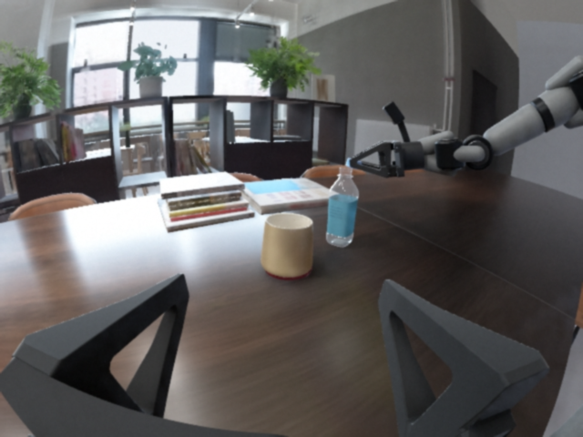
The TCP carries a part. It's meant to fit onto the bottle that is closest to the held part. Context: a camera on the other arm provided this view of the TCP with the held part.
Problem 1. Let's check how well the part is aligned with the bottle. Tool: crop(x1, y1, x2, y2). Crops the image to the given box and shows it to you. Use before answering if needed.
crop(280, 100, 380, 200)
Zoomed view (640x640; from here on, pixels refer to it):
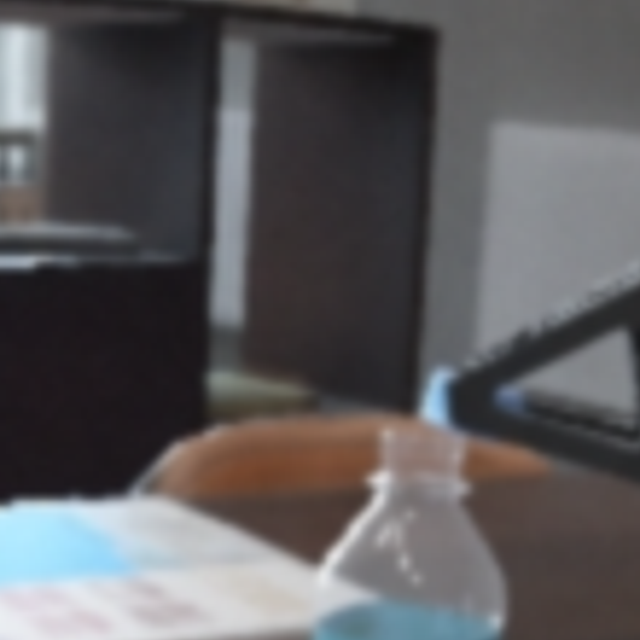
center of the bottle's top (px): [423, 433]
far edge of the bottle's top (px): [424, 427]
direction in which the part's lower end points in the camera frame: [-0.22, 0.90, 0.38]
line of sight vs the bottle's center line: 81°
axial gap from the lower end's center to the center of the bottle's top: 2.9 mm
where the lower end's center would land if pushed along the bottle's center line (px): [467, 439]
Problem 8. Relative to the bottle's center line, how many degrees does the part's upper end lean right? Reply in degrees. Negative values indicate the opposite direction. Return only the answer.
11
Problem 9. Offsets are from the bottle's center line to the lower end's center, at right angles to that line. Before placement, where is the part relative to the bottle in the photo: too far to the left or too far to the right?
It's too far to the right.
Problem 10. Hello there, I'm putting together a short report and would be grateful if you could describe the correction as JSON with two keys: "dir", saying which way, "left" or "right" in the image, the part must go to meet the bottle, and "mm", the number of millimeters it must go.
{"dir": "left", "mm": 14.2}
